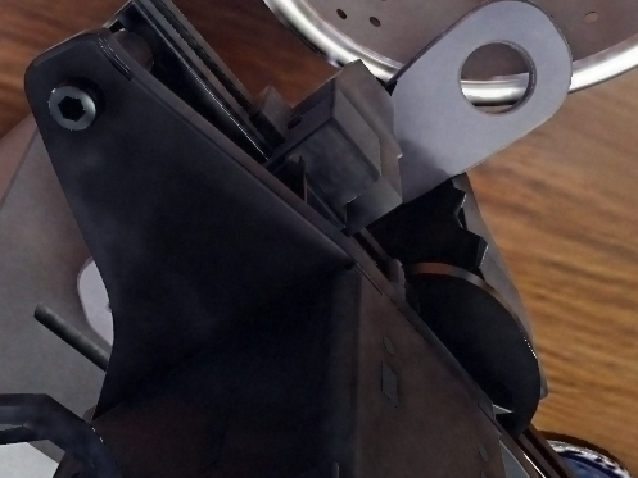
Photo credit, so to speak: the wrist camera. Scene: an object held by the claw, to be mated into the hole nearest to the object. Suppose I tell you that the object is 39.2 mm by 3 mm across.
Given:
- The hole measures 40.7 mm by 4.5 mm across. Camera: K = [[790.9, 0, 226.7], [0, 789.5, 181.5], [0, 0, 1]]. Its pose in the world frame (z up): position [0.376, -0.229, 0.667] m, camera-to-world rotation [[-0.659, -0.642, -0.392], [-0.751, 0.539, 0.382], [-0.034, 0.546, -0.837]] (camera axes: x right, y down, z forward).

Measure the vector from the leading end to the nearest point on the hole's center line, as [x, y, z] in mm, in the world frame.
[1.0, 0.0, 2.7]
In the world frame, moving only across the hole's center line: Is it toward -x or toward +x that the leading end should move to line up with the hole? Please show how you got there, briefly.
Move toward the bottom of the picture ≈ 0.6 mm, along [-0.84, 0.00, 0.54]
Move away from the viewer ≈ -2.8 mm, along [-0.54, 0.00, -0.84]
x: 0.6 × -0.84 + -2.8 × -0.54 = 1.0 mm
Final answer: +x
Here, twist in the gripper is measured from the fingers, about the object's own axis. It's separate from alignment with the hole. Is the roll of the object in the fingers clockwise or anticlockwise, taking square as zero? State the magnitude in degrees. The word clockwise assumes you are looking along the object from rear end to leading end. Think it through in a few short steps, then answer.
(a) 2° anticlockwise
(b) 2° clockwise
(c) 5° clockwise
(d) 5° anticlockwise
Across its leading end, its midline runs from [77, 310] to [168, 410]
Square in the fingers, that would run from [76, 312] to [168, 407]
So it's rolled about 5° clockwise
Final answer: c
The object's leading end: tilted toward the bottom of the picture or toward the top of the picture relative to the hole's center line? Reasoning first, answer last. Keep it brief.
Leading end at [123, 361]
50 mm back along its center line: [326, 203]
If it were straight, that would be at [329, 228]
The difference has a component of 22.9 px toward the top of the picture
At about 5.69 px/mm, that's 22.9 / 5.69 = 4.0 mm
Its rear end leans asin(4.0 / 50) = 5° that way, so its leading end points toward the bottom of the picture
Final answer: Down
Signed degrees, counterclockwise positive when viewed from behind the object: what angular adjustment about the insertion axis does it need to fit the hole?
+17
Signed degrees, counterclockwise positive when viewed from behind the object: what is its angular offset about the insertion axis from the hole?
-17
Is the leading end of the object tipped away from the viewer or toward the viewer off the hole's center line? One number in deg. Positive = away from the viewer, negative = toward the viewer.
-12
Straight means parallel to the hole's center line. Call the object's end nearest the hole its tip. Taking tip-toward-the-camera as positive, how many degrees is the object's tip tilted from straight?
12 degrees
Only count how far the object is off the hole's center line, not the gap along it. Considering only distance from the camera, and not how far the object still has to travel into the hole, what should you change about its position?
Move it closer to the camera
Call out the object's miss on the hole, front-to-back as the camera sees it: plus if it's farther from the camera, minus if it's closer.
+2.8 mm
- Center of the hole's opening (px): [115, 369]
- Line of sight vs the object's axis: 66°
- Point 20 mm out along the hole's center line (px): [192, 320]
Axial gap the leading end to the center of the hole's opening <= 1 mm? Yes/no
Yes
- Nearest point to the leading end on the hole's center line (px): [117, 368]
